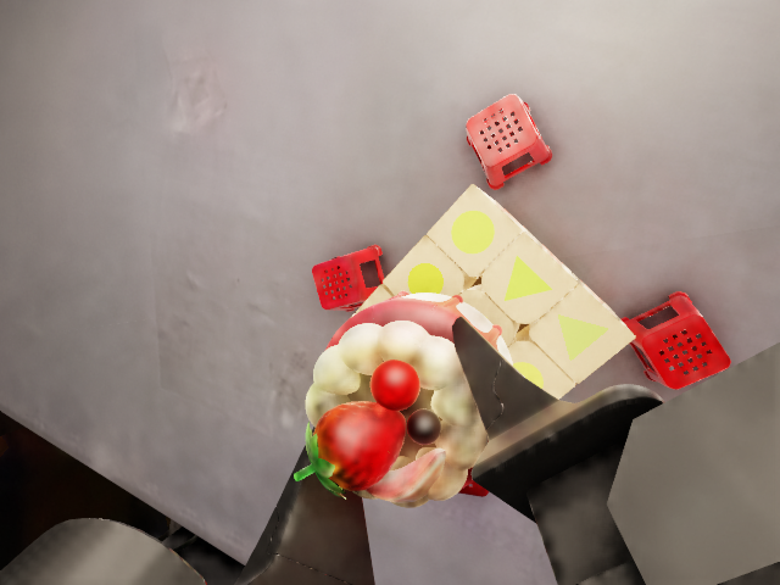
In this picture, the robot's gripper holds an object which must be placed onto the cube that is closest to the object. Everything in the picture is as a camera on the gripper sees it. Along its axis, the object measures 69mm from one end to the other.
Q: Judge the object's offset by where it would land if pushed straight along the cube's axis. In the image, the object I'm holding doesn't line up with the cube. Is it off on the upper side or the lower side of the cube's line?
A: lower
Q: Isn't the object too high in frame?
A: No
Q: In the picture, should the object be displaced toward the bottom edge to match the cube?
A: No
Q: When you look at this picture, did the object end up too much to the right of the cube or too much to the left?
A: left
